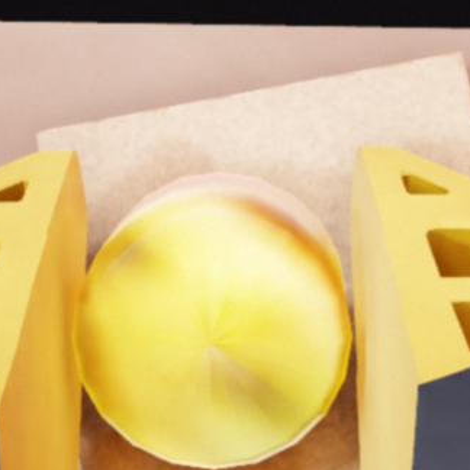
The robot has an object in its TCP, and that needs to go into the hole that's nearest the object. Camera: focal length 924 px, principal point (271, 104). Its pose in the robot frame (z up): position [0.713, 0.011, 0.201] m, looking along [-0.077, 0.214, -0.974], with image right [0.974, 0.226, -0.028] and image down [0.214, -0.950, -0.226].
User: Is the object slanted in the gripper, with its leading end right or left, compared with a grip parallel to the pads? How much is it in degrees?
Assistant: 4° right
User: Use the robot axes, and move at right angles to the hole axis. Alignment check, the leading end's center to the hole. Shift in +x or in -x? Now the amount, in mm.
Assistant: 0.0 mm
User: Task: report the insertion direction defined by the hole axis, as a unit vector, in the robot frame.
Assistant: [0.00, 0.00, -1.00]
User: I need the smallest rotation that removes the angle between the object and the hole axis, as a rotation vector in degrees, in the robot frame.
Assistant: [-20, -5, 0]
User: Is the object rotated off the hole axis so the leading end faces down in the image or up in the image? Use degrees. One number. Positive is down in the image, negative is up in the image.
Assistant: -20
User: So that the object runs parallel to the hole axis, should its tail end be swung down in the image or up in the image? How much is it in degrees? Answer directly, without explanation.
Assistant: 20° up
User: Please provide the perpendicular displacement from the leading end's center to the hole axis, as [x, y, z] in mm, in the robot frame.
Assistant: [0.0, 0.2, 0.0]
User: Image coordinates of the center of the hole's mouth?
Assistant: (226, 292)
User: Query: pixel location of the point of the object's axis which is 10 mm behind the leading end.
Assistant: (214, 320)
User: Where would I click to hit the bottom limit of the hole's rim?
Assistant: (224, 417)
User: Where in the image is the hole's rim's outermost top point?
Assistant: (227, 174)
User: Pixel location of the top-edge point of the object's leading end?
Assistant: (219, 171)
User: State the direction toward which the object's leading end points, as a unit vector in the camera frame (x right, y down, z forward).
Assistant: [0.02, -0.13, 0.99]
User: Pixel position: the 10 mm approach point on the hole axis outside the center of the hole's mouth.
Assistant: (220, 290)
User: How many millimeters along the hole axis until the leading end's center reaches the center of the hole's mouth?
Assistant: Hard to tell from nearly end-on: roughly 0 to 12 mm. A look from the side would help.
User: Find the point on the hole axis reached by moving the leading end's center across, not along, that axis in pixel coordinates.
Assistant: (221, 290)
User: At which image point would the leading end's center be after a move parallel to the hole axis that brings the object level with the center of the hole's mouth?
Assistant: (225, 293)
